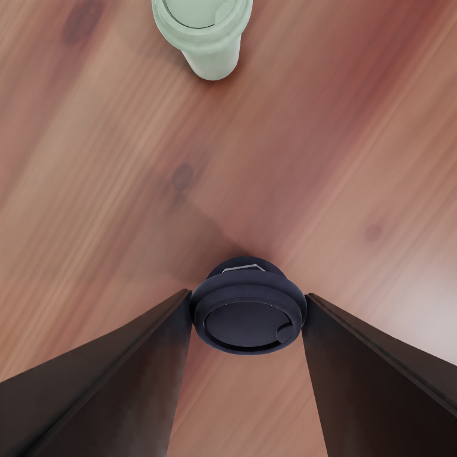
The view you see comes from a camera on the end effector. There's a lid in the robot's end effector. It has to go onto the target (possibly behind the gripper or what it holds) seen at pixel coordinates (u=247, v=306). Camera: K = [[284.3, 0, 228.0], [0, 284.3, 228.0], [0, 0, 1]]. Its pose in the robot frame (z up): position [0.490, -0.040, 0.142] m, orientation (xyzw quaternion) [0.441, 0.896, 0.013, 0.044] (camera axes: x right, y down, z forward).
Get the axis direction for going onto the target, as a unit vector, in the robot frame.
[0.00, 0.00, -1.00]
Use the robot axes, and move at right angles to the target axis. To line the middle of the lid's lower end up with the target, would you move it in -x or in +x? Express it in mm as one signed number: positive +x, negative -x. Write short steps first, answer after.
Move right ≈ -0.1 mm, along [-0.61, 0.79, 0.00]
Move away from the camera ≈ 4.3 mm, along [0.79, 0.61, 0.00]
x: -0.1 × -0.61 + 4.3 × 0.79 = 3.5 mm
So: 3.5
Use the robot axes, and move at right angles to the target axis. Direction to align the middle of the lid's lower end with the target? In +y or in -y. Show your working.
Move right ≈ -0.1 mm, along [-0.61, 0.79, 0.00]
Move away from the camera ≈ 4.3 mm, along [0.79, 0.61, 0.00]
y: -0.1 × 0.79 + 4.3 × 0.61 = 2.5 mm
So: +y
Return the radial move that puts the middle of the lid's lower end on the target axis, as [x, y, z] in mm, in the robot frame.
[3.5, 2.6, 0.0]
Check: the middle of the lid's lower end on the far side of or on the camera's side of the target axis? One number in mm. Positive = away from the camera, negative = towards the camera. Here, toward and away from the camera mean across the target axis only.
-4.3
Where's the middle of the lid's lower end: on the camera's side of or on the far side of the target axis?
Camera's side
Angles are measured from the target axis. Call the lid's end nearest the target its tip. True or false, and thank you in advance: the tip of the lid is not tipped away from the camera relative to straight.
True
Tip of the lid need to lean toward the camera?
No
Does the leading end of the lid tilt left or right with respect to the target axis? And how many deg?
Left, 1°
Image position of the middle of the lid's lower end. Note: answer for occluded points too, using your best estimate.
[247, 308]
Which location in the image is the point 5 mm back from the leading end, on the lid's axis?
[247, 323]
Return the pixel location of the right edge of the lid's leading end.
[306, 309]
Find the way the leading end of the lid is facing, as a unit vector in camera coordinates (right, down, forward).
[0.04, -0.63, 0.78]
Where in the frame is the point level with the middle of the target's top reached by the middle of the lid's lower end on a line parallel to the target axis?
[247, 294]
